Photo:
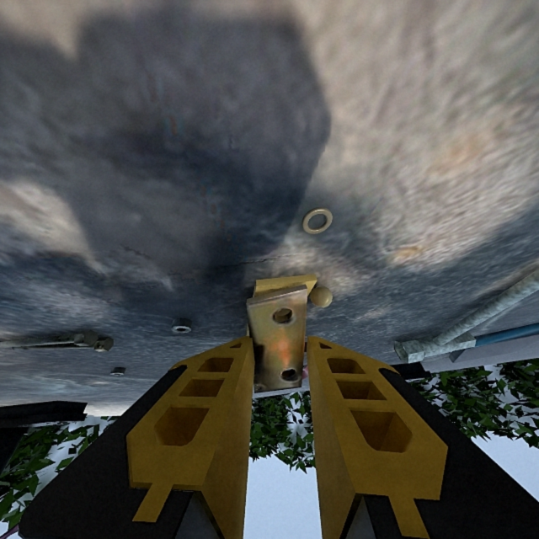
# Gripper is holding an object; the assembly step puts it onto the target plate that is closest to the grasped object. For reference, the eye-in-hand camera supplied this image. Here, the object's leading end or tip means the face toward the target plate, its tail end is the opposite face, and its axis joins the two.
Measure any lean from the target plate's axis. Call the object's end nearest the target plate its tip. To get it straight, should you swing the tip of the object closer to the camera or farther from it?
closer
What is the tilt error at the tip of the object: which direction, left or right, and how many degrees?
Right, 2°
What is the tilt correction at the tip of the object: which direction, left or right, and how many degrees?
Left, 2°
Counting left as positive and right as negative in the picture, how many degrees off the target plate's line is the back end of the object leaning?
2°
